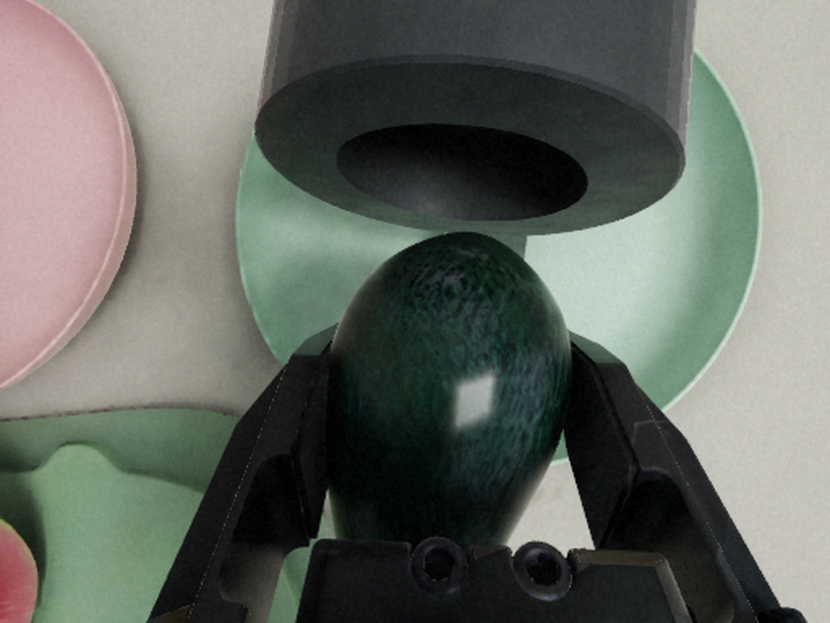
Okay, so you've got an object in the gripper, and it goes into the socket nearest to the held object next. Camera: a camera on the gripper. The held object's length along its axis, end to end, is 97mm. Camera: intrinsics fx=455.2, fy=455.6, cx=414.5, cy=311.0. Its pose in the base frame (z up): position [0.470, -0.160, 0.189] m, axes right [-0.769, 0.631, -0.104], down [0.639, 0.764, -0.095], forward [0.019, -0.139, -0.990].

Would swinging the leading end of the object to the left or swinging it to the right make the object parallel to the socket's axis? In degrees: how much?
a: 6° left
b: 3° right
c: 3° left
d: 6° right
a
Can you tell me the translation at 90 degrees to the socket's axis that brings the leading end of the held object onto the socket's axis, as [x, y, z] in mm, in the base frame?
[3.9, -4.1, 6.6]
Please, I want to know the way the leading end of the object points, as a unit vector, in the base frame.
[-0.79, -0.62, -0.01]
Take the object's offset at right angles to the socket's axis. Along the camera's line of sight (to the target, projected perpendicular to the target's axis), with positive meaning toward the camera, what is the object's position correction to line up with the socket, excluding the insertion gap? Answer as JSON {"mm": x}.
{"mm": 6}
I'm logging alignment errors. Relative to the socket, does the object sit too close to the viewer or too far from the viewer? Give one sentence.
It sits too far from the viewer.
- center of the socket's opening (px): (458, 184)
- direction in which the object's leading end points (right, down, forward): [0.22, -0.97, 0.08]
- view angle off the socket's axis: 69°
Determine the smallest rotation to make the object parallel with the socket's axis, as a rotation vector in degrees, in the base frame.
[0, 0, 6]
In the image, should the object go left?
Yes
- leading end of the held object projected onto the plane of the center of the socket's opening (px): (481, 195)
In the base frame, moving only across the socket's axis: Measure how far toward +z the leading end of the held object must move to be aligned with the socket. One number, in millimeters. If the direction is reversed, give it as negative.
7
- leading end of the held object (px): (477, 235)
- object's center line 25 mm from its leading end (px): (456, 332)
